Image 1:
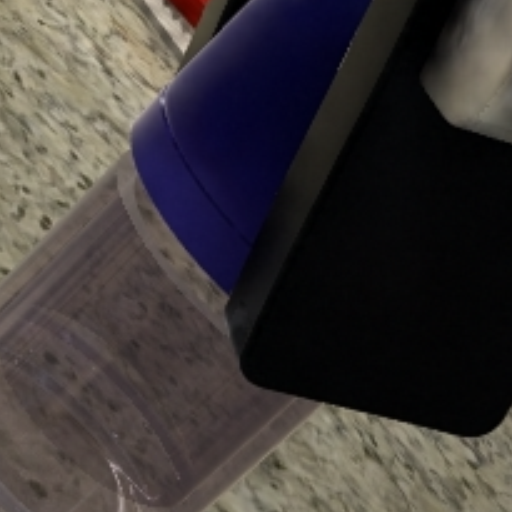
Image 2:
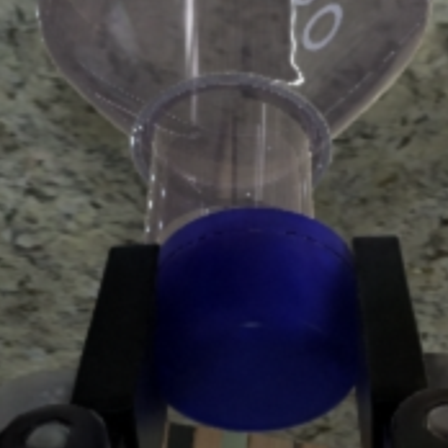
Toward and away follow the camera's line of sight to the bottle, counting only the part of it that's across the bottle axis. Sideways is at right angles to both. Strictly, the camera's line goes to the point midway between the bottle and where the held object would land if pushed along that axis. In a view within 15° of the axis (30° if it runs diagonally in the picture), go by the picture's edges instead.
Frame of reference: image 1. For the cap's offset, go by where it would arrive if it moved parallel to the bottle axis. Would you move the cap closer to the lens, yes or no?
Yes

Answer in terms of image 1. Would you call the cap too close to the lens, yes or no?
No
